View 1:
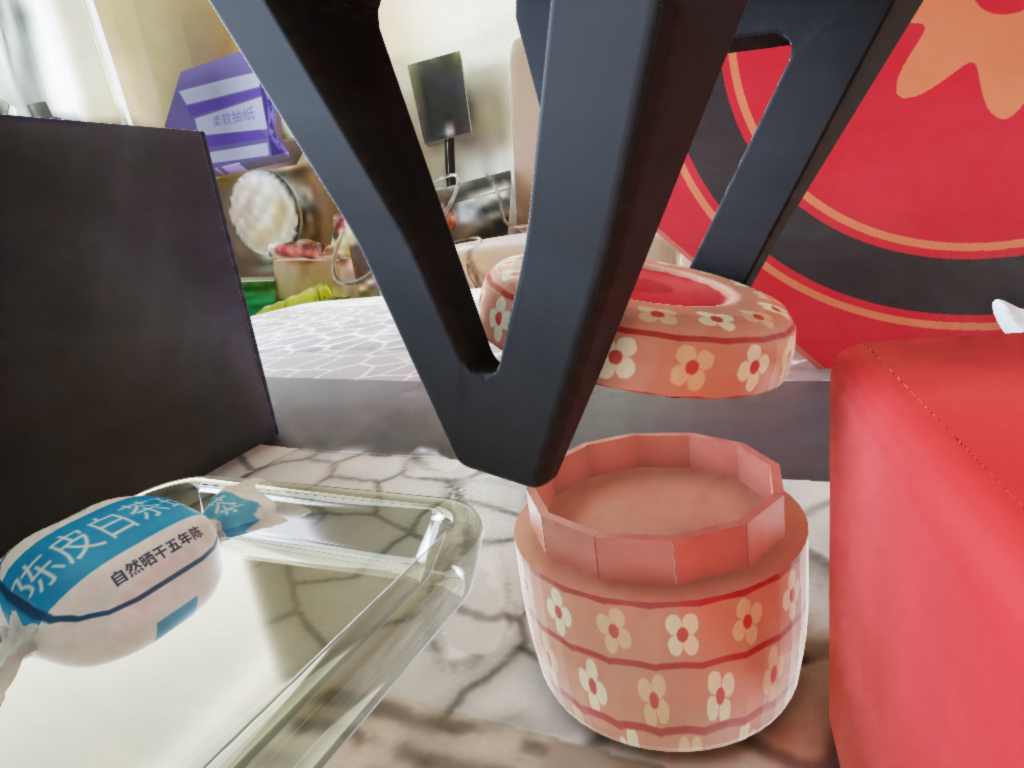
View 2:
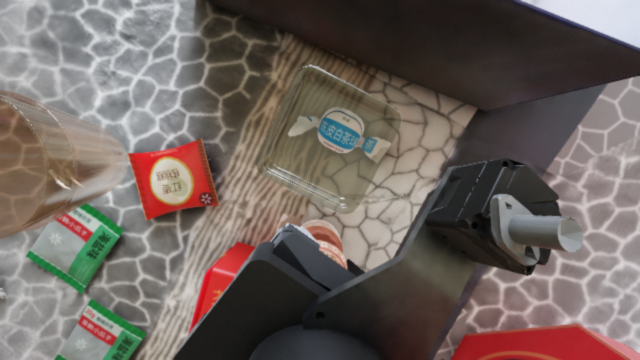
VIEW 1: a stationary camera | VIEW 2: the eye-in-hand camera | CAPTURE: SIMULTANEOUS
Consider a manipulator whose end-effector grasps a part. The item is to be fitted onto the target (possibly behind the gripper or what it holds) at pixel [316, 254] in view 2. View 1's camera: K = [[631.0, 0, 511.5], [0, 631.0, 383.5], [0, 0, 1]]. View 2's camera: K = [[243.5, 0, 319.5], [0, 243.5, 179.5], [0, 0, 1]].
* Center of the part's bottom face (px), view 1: (627, 337)
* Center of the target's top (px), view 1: (650, 476)
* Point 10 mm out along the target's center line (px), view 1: (645, 416)
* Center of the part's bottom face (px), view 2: (316, 265)
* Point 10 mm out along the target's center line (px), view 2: (316, 260)
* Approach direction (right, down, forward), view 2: [0.01, -0.12, 0.99]
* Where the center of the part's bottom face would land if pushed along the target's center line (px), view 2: (317, 252)
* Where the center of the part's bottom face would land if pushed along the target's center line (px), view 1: (639, 475)

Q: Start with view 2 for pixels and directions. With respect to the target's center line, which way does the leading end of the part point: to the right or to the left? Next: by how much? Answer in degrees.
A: Right, 6 degrees

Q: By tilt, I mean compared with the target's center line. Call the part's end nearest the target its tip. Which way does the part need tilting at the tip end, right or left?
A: Left

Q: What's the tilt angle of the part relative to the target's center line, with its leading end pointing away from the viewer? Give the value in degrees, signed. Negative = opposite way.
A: -15

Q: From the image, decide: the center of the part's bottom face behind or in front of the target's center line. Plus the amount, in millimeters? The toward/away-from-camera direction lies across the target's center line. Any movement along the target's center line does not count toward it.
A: In front, 1.6 mm

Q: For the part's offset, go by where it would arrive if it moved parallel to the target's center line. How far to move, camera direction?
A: 1.6 mm away from the camera.
